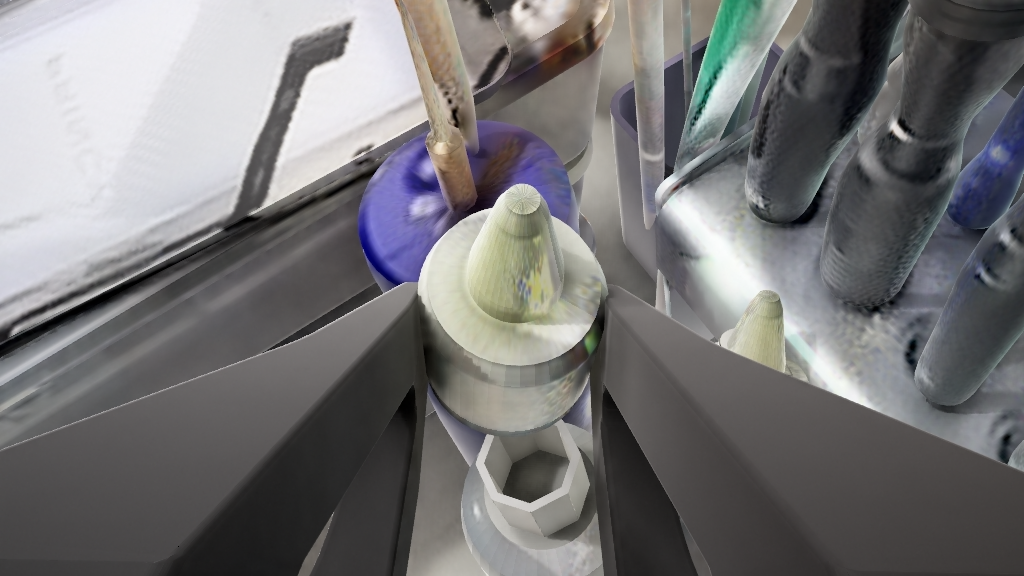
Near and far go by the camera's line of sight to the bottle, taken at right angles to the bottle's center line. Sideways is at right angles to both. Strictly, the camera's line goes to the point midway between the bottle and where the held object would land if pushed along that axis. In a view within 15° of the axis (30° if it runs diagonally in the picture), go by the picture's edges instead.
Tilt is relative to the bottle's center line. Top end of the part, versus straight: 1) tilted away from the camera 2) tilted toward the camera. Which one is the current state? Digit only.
2
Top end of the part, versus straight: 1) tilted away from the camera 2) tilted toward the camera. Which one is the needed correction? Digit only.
1
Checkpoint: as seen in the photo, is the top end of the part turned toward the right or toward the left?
right
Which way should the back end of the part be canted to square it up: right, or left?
It should be canted left.
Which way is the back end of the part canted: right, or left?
It's canted right.
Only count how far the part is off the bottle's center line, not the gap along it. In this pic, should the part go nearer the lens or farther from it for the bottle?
Nearer
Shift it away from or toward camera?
Toward
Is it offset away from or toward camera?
Away
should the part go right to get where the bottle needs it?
no
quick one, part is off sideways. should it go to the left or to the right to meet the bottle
to the left
